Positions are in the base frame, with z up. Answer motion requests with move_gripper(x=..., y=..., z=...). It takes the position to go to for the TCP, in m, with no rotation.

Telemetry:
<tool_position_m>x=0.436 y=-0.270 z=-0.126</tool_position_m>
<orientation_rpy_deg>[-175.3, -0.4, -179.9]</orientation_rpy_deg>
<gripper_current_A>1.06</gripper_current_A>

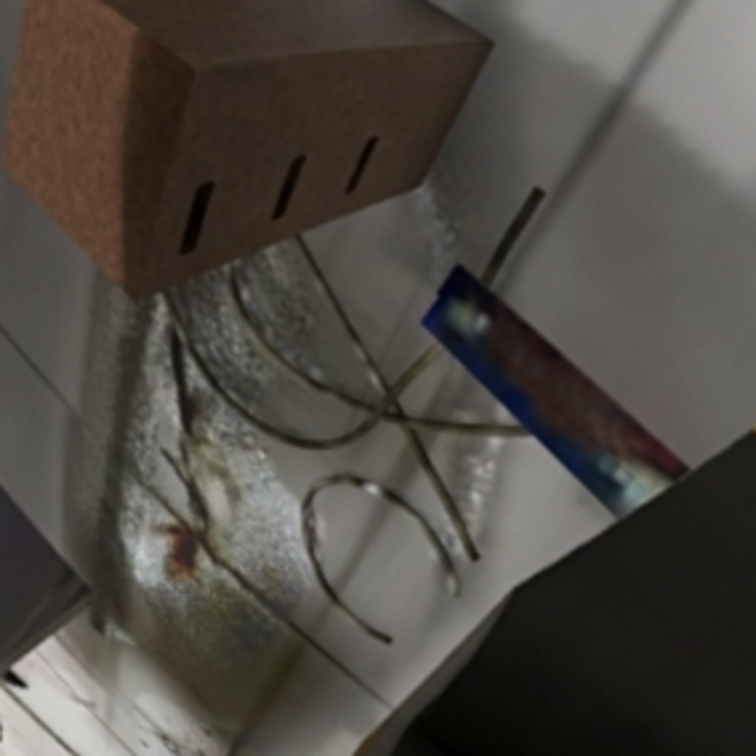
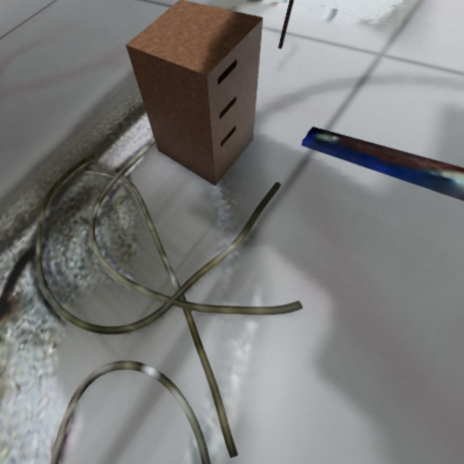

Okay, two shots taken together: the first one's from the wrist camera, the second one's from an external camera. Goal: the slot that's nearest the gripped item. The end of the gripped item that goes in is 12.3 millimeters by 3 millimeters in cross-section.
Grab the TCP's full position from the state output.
x=0.436 y=-0.270 z=-0.126
